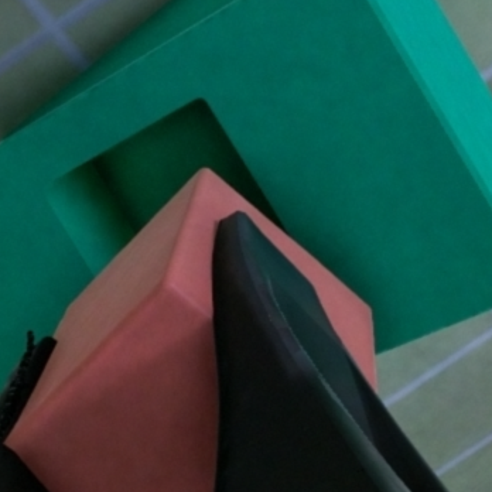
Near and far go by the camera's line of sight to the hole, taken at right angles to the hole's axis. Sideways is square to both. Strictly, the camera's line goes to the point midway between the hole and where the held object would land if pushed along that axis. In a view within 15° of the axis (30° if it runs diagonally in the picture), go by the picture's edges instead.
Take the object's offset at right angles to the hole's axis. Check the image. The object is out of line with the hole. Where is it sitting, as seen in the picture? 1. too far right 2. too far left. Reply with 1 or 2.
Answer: 1
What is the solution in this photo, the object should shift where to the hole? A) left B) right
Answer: A
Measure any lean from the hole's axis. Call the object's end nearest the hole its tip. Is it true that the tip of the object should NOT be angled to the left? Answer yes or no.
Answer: yes
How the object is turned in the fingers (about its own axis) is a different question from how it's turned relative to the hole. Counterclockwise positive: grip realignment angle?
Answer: -12.0°
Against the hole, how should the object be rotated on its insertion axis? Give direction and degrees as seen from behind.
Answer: Clockwise 15.3°
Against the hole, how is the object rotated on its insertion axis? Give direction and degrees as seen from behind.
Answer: Anticlockwise 15.3°
